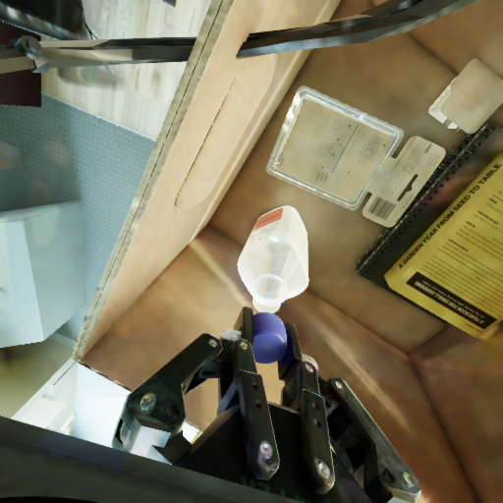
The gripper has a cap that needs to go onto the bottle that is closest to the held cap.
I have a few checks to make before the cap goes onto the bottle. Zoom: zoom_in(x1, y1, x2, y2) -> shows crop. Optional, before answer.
zoom_in(220, 290, 320, 390)
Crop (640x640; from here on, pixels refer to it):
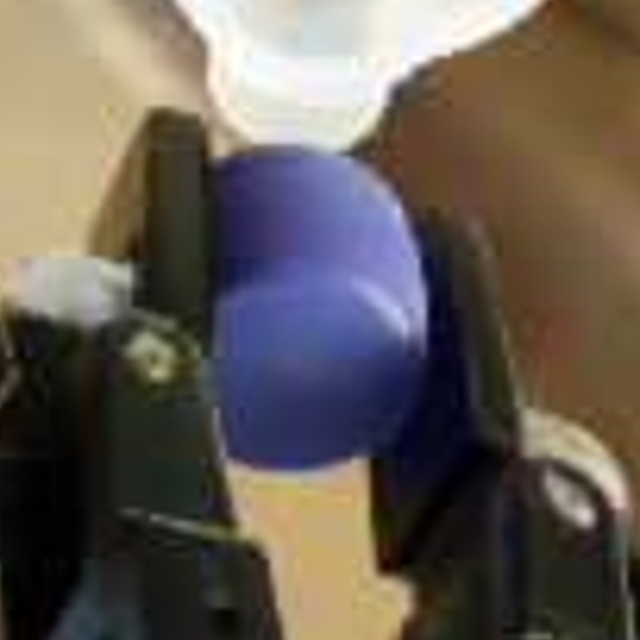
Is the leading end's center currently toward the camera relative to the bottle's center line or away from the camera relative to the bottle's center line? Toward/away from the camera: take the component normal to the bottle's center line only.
Away
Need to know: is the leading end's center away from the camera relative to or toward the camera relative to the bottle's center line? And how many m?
Away, 0.0026 m
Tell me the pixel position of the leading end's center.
(282, 242)
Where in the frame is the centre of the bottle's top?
(297, 84)
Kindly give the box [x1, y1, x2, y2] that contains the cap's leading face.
[156, 138, 407, 341]
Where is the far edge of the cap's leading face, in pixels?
(263, 341)
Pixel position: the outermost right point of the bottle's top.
(385, 103)
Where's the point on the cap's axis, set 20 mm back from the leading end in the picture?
(288, 366)
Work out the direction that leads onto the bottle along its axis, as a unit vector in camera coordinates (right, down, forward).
[0.17, -0.43, 0.89]
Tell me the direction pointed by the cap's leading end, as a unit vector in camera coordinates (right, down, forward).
[0.01, -0.39, 0.92]
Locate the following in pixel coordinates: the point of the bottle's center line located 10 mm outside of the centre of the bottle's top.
(287, 132)
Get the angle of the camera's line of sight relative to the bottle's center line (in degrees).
36.7°
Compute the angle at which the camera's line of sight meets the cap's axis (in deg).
38.8°
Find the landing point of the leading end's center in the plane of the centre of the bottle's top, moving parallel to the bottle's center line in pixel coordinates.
(308, 103)
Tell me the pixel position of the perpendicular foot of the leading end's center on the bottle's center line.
(269, 221)
